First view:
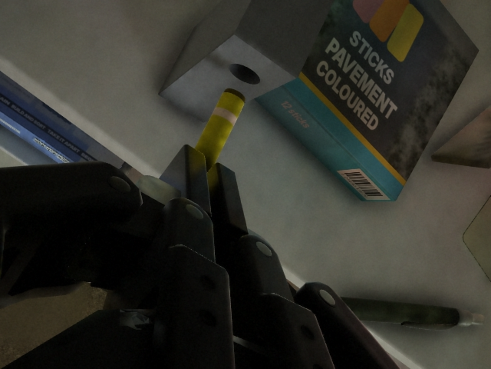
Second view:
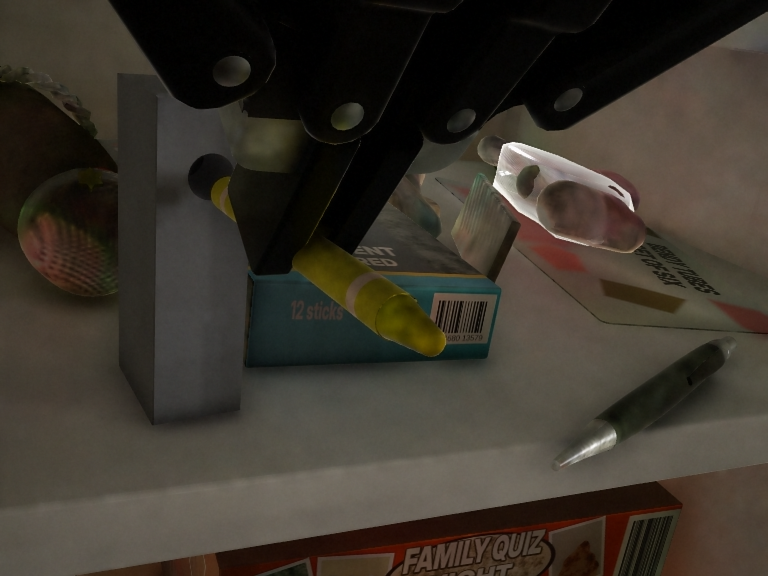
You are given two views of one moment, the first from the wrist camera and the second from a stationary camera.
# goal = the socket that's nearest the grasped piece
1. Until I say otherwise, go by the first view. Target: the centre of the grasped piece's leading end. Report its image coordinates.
(235, 94)

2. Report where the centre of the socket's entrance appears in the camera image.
(244, 74)

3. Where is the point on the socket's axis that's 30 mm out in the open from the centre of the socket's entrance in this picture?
(204, 154)

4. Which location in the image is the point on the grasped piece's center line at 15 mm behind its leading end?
(215, 133)

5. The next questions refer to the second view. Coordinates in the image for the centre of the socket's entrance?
(211, 177)

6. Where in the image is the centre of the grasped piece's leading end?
(224, 191)

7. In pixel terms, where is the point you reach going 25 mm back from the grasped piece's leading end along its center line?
(267, 222)

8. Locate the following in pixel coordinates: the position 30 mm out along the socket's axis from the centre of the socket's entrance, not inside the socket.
(261, 213)

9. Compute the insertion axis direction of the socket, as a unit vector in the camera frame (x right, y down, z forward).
[-0.51, -0.36, 0.79]

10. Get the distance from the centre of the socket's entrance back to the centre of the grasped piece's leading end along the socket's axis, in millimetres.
6.8

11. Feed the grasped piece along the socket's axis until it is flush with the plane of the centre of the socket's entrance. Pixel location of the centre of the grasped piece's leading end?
(214, 183)

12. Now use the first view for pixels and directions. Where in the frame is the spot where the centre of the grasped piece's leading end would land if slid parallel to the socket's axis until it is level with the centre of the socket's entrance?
(244, 76)

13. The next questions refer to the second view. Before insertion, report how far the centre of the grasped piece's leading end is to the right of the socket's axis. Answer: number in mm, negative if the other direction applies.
0.6

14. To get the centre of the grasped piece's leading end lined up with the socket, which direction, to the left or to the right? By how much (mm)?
0.6 mm left

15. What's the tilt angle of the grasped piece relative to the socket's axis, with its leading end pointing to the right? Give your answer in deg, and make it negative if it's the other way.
0

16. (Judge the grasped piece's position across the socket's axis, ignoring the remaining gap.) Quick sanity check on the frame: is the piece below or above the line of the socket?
Below

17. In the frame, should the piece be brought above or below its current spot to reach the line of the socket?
Above

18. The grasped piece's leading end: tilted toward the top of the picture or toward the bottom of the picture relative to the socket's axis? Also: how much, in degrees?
0°
